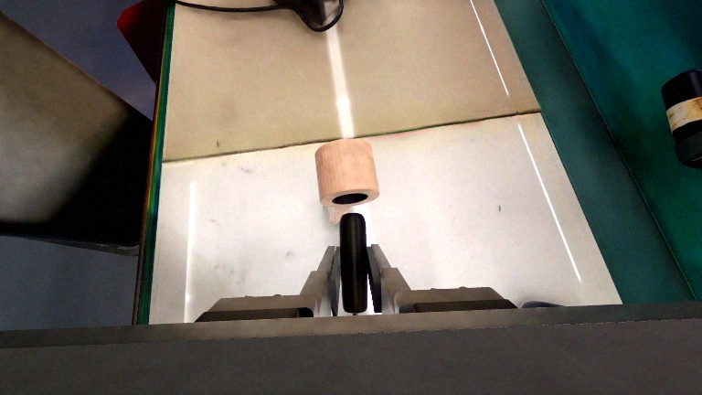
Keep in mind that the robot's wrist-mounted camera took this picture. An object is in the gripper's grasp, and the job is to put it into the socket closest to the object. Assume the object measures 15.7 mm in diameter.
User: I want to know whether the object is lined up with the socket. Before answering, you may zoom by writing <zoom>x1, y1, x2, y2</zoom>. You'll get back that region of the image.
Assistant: <zoom>290, 140, 470, 320</zoom>
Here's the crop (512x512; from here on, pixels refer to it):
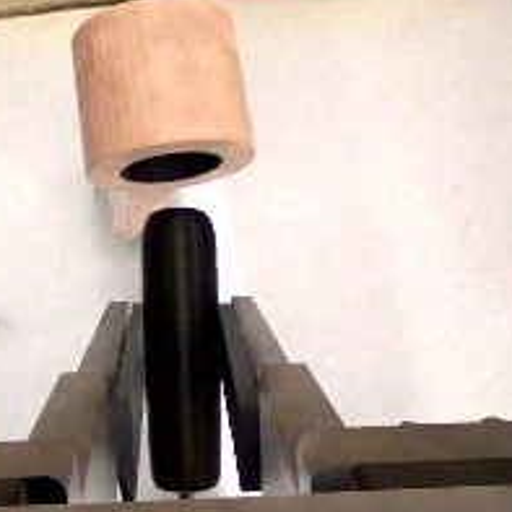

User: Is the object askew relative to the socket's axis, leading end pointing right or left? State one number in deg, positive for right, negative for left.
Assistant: 6

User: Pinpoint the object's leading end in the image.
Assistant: [177, 211]

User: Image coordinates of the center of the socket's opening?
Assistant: [171, 168]

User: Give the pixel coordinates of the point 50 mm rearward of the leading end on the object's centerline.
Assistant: [185, 470]

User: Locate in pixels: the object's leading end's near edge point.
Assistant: [176, 204]

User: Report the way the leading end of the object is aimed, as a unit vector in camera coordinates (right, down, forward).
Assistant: [-0.03, -0.96, 0.27]

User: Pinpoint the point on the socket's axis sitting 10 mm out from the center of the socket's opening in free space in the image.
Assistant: [178, 213]

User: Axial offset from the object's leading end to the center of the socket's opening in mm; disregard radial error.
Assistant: 9.4 mm

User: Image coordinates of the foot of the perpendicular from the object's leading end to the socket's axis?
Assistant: [178, 211]

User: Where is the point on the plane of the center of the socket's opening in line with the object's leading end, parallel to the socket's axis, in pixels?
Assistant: [171, 168]
